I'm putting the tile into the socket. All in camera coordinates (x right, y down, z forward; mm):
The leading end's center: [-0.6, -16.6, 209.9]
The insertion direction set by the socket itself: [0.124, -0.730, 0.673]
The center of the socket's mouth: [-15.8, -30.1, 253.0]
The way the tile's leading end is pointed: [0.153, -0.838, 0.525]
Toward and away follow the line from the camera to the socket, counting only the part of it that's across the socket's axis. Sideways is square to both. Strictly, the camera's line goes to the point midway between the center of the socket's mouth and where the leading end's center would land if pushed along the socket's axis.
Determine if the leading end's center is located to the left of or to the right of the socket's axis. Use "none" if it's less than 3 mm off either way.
right
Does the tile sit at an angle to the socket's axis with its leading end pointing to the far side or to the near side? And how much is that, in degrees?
11° to the near side
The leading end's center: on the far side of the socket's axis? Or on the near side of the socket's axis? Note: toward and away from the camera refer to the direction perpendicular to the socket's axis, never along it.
near side
